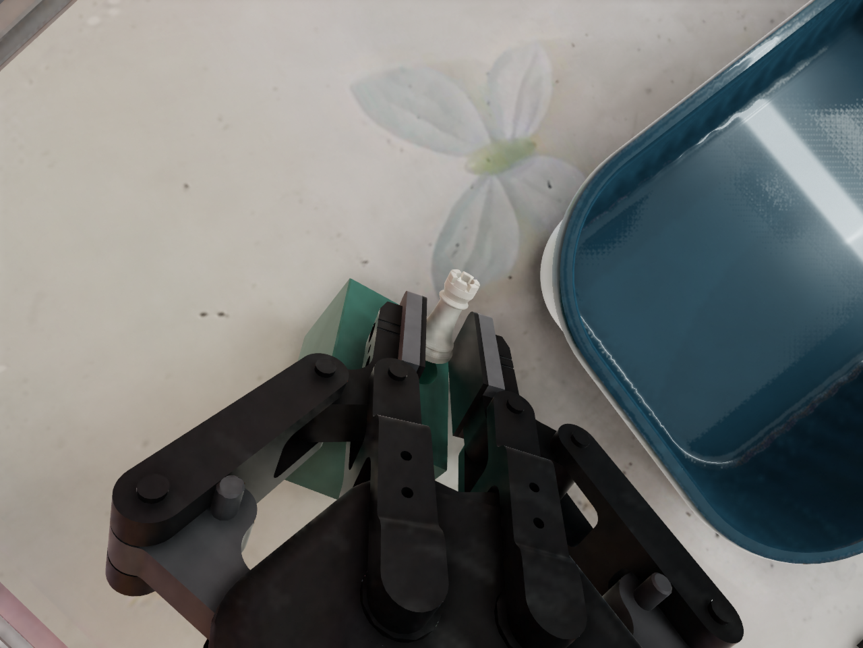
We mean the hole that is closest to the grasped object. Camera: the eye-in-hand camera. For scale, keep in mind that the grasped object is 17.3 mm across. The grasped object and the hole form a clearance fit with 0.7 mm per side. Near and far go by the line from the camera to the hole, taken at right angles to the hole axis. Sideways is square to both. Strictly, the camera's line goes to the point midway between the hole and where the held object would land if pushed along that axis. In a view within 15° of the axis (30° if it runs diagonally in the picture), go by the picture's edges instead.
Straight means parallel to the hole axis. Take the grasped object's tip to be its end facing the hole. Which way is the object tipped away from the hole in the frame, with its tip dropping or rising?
dropping
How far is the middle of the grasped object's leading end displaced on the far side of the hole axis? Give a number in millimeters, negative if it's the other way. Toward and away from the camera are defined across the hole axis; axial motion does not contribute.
-2.7
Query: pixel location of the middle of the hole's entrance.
[415, 361]
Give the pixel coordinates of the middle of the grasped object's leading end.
[427, 348]
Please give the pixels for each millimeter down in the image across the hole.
2.8
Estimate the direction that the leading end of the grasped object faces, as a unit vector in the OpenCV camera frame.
[-0.43, 0.79, 0.44]
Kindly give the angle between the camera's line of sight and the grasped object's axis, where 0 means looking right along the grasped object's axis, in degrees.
62
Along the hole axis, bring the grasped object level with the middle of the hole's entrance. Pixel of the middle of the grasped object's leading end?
[411, 364]
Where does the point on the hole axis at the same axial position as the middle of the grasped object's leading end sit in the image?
[431, 346]
